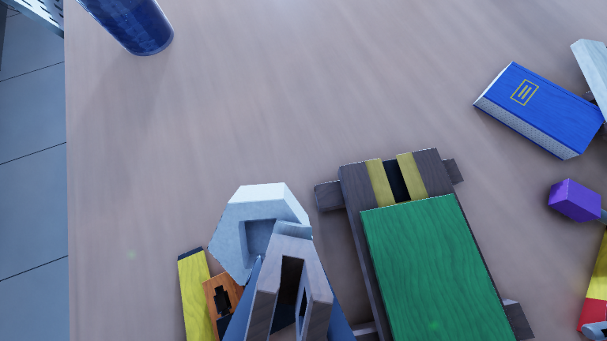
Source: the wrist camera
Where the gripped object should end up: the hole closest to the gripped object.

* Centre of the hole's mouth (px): [260, 244]
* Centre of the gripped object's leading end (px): [288, 248]
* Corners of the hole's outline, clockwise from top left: [237, 221], [277, 217], [282, 265], [243, 269]
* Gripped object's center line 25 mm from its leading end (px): [288, 262]
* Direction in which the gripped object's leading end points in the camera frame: [-0.07, 0.04, 1.00]
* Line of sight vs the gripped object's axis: 17.4 degrees
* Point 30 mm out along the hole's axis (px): [253, 272]
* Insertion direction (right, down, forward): [-0.07, -0.21, 0.98]
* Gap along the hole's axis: 6 mm
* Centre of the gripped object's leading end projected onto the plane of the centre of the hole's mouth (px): [288, 243]
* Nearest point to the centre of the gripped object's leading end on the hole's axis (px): [259, 249]

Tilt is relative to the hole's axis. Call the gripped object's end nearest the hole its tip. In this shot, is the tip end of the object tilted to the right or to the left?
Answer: It's tilted to the right.

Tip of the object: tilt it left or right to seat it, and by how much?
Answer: Left by 1.8°

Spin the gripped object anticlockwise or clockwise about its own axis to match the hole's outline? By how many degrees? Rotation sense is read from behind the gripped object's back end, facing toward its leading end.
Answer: Anticlockwise, 16.4 degrees

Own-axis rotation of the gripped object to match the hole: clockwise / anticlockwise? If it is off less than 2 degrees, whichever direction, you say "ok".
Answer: Anticlockwise

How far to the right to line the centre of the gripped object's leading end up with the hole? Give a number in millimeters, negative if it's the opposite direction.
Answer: -20

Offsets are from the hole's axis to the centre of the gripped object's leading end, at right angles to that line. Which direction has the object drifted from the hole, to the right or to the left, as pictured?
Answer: It has drifted to the right.

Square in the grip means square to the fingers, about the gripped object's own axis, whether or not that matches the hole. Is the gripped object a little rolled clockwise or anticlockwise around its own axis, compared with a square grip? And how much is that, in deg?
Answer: Clockwise, 13.4 degrees

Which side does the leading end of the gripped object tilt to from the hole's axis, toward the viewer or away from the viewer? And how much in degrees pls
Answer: Away, 14.3 degrees
